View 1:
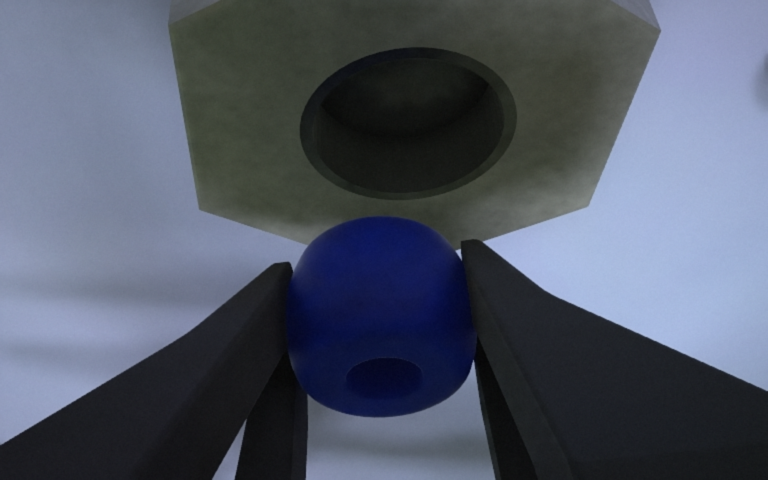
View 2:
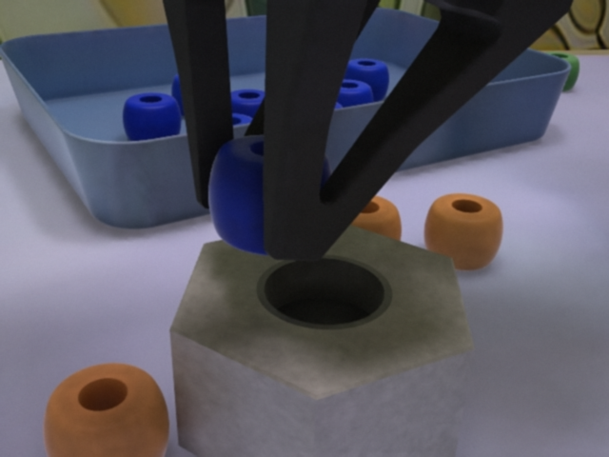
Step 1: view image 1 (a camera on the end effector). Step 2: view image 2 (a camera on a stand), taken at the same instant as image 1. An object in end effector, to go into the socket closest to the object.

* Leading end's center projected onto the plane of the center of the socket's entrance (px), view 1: [372, 186]
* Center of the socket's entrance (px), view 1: [408, 131]
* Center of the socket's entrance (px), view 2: [324, 288]
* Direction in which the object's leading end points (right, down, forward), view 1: [-0.05, -0.75, 0.65]
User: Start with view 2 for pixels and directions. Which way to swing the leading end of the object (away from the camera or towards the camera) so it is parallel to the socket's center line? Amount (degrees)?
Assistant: 3° away
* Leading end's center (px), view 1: [377, 263]
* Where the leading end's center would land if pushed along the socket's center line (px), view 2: [267, 290]
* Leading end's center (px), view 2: [267, 234]
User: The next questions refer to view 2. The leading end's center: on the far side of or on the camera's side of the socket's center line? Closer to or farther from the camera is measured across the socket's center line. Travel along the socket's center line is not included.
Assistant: Camera's side
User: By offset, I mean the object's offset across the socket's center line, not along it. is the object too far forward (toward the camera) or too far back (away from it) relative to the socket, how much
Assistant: too far forward, 1.5 mm
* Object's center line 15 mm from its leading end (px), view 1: [382, 343]
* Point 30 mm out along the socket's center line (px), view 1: [427, 293]
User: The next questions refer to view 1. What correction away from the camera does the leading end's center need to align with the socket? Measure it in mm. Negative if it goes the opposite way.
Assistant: -12.5
